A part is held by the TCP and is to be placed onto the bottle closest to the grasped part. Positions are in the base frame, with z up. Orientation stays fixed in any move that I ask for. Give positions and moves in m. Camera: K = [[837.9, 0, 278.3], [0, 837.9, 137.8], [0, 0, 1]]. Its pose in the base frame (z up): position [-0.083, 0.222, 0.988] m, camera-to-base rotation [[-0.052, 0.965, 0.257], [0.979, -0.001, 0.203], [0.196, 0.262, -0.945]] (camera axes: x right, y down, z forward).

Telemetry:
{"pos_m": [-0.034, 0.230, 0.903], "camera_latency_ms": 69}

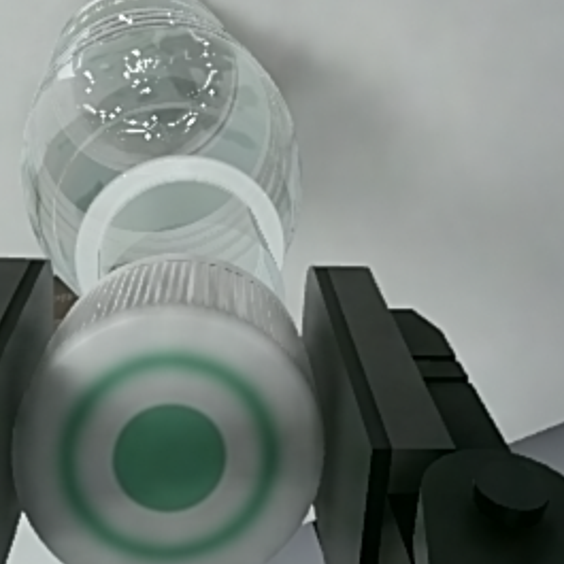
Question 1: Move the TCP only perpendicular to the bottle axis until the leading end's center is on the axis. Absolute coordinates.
[-0.035, 0.233, 0.903]
